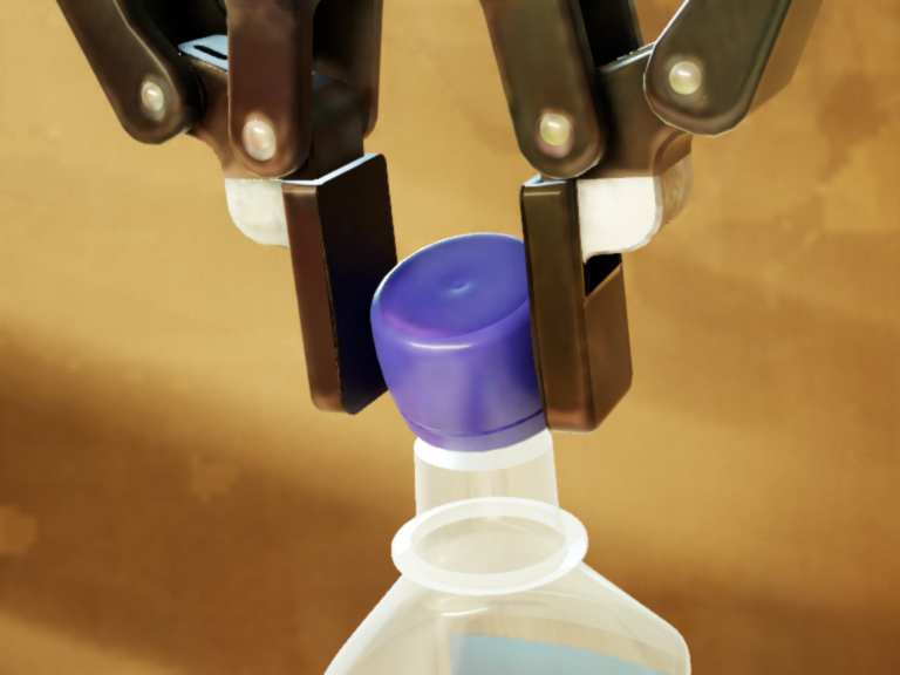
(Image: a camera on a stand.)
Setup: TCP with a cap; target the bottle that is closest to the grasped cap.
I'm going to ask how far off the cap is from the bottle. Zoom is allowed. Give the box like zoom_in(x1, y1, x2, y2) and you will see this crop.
zoom_in(330, 230, 650, 550)
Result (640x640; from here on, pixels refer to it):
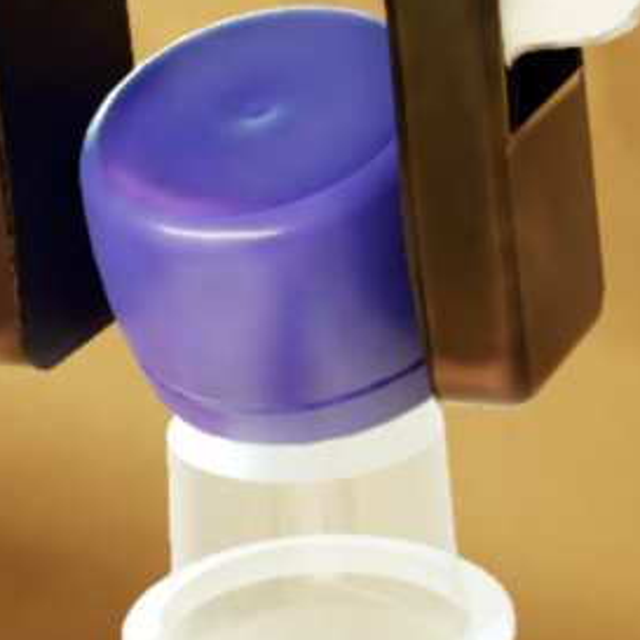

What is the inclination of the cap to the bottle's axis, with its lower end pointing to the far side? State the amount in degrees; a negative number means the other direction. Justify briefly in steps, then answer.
If it were straight, the cap would be seen about 69° from end-on
It's seen about 50° from end-on
Its upper end leans 69 - 50 = 19° to the near side, so its lower end points to the far side
Answer: 19

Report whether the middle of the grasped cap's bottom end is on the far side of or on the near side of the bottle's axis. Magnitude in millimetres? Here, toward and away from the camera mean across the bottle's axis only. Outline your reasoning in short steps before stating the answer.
Lower end at [321, 320], bottle at [305, 423]
Gap along the axis ≈ 9.3 mm
Pushed straight on, it lands at [328, 425]
Its miss has a component of 3.8 px to the near side
Scale that way ≈ 4.8 px/mm
Offset = 3.8 / 4.8 = 0.8 mm
Answer: 0.8 mm to the near side

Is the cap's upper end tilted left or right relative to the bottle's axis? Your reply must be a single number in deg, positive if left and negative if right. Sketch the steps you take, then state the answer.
Lower end at [321, 320]
20 mm back along its center line: [262, 129]
If it were straight, that would be at [307, 84]
The difference has a component of 46.8 px left
At about 12.86 px/mm, that's 46.8 / 12.86 = 3.6 mm
Its upper end leans asin(3.6 / 20) = 10° that way, so its lower end points right
Answer: 10

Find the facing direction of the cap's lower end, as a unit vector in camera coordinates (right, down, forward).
[0.24, 0.75, 0.61]
